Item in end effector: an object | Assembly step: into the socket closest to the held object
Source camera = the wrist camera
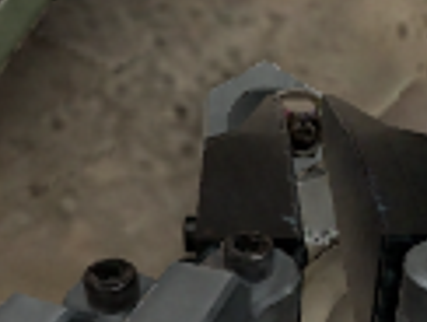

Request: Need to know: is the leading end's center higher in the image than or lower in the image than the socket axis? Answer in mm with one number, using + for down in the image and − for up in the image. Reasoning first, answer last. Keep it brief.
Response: Leading end at [294, 122], socket at [266, 125]
Gap along the axis ≈ 22.6 mm
Pushed straight in, it lands at [274, 134]
Its miss has a component of 8.8 px down in the image
Scale that way ≈ 4.23 px/mm
Offset = 8.8 / 4.23 = 2.1 mm
=> 2.1
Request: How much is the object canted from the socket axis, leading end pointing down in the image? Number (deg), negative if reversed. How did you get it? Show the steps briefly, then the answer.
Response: Leading end at [294, 122]
10 mm back along its center line: [302, 137]
If it were straight, that would be at [305, 115]
The difference has a component of 21.3 px down in the image
At about 5.26 px/mm, that's 21.3 / 5.26 = 4.0 mm
Its rear end leans asin(4.0 / 10) = 24° that way, so its leading end points up in the image
=> -24
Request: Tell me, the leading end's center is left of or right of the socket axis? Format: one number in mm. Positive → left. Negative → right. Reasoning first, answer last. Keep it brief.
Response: Leading end at [294, 122], socket at [266, 125]
Gap along the axis ≈ 22.6 mm
Pushed straight in, it lands at [274, 134]
Its miss has a component of 7.4 px right
Scale that way ≈ 4.19 px/mm
Offset = 7.4 / 4.19 = 1.8 mm
=> -1.8
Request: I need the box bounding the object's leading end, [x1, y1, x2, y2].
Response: [258, 87, 329, 156]
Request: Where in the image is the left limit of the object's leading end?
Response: [258, 121]
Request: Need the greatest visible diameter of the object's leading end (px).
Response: 72 px
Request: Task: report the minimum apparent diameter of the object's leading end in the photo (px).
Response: 67 px
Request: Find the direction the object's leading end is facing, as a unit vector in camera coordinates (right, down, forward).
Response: [-0.06, -0.35, 0.94]
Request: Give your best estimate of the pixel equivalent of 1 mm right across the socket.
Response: 4.2
